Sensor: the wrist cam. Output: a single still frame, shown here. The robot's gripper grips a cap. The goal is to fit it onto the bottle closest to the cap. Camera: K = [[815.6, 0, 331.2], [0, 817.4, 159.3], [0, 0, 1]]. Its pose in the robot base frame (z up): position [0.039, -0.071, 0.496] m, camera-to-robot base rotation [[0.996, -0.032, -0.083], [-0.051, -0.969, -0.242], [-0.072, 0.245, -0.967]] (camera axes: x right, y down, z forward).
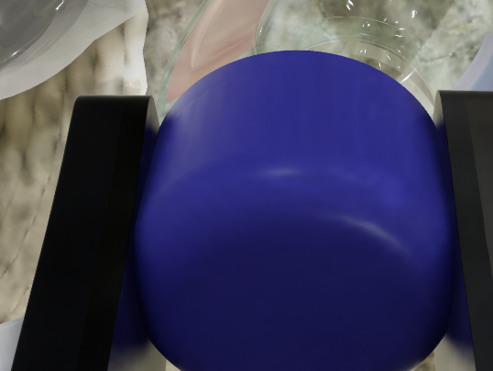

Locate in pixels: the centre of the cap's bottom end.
[299, 177]
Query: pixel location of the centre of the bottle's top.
[339, 161]
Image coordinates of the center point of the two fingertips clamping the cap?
[299, 149]
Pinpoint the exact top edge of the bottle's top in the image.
[339, 52]
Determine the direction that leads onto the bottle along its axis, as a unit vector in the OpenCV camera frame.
[0.07, -0.24, 0.97]
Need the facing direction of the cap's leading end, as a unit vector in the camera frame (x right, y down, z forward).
[-0.01, -0.59, 0.81]
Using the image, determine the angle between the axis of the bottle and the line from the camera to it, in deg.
14.7
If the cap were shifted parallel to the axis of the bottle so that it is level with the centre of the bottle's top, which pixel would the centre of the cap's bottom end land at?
[308, 156]
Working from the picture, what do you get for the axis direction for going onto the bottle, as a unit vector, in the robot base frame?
[0.00, 0.00, -1.00]
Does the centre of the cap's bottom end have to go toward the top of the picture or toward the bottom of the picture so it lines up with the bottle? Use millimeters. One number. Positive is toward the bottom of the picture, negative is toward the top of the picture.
+0.5
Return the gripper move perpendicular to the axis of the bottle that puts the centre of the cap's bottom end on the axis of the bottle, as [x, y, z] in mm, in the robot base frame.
[3.7, -0.7, 0.0]
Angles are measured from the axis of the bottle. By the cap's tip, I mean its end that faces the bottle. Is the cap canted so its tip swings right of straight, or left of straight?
Left
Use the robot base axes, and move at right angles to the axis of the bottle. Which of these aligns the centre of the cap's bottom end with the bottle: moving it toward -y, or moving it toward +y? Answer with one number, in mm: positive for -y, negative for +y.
+0.7
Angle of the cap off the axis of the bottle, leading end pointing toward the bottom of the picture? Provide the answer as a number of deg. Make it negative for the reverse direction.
-22.1
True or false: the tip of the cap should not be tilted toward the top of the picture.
True
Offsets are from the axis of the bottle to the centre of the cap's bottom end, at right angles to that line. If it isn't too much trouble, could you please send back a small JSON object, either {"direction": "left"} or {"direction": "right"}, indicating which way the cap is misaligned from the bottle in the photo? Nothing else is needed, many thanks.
{"direction": "left"}
